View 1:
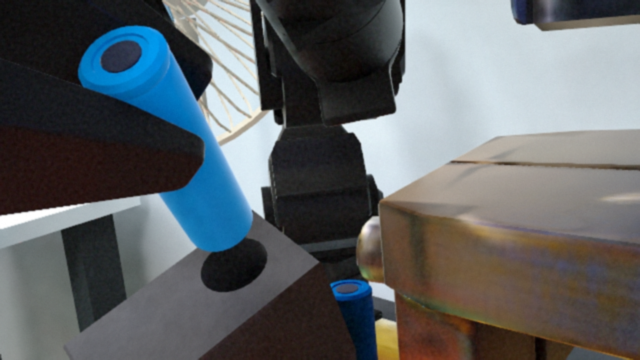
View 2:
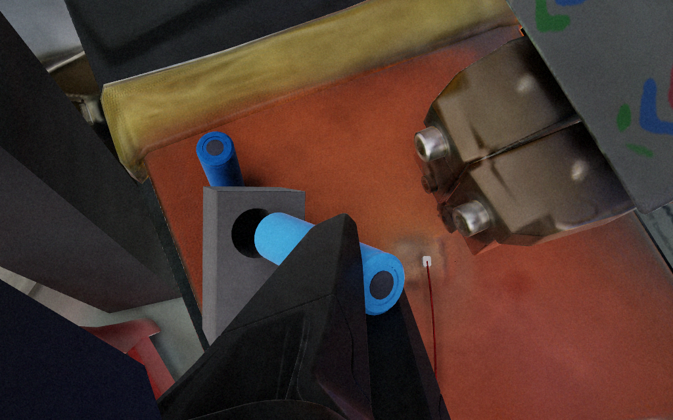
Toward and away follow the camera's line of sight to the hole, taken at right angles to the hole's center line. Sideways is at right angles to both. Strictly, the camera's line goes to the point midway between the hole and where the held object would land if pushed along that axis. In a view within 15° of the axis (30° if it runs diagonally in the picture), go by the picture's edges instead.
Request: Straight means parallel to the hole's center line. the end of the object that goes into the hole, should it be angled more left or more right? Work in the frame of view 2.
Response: right
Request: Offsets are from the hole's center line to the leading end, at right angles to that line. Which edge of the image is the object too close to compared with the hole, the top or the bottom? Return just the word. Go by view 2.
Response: top
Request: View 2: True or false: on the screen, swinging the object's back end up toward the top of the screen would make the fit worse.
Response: False
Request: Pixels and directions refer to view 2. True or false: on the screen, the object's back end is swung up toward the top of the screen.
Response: False
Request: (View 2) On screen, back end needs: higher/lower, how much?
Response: Higher, 6°
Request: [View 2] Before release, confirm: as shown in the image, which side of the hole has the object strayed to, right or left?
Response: Right
